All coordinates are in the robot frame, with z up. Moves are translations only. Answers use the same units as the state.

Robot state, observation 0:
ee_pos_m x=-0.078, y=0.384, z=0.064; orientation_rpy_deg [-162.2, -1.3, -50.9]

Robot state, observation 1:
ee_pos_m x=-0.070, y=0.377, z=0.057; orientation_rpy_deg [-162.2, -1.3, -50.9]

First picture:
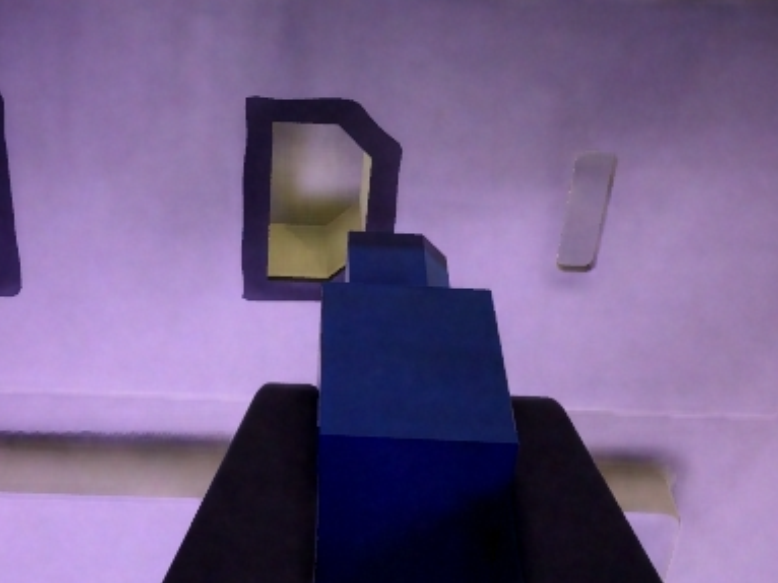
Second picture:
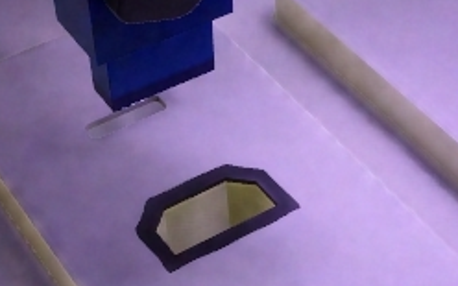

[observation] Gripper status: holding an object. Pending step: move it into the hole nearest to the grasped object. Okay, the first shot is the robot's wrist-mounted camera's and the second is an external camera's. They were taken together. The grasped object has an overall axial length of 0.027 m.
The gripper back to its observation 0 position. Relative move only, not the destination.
x=-0.008, y=0.007, z=0.007
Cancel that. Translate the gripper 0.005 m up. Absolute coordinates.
x=-0.070, y=0.377, z=0.062
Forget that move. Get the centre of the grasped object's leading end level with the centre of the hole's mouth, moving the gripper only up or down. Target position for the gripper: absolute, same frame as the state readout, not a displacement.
x=-0.070, y=0.377, z=0.032
